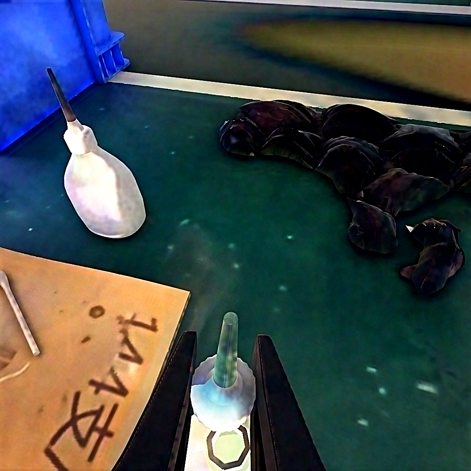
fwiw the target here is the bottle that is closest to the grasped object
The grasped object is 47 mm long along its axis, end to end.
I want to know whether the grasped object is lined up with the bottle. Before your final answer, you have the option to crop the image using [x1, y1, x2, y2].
[90, 271, 290, 471]
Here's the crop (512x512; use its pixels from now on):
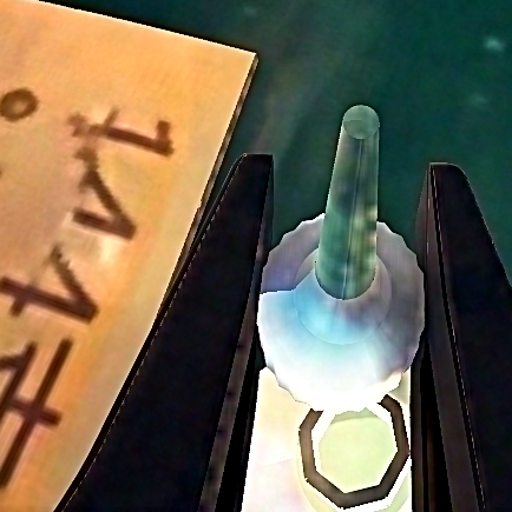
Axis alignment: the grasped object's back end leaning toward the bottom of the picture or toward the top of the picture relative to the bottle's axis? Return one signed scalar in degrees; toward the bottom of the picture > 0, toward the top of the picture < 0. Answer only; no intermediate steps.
0.8
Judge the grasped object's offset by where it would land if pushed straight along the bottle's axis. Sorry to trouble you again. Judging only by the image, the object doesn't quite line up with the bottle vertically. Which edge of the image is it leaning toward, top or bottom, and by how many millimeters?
Top, 8.2 mm
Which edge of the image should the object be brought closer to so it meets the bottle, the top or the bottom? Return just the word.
bottom
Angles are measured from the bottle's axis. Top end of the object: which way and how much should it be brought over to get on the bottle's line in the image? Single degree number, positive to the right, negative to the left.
-5.5°
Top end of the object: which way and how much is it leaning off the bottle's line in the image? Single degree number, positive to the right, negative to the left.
5.5°
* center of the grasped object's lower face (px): (339, 323)
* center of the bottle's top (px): (353, 441)
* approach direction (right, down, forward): [0.04, 0.65, 0.76]
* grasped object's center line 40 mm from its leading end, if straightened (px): (297, 157)
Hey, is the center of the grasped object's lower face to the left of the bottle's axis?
yes
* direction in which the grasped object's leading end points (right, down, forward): [-0.06, 0.63, 0.77]
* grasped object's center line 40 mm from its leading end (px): (355, 165)
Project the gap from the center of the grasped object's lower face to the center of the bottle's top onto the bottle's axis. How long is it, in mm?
Can't tell exactly from nearly end-on: roughly 5 to 17 mm. A side view would help.
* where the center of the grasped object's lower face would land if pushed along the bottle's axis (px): (347, 358)
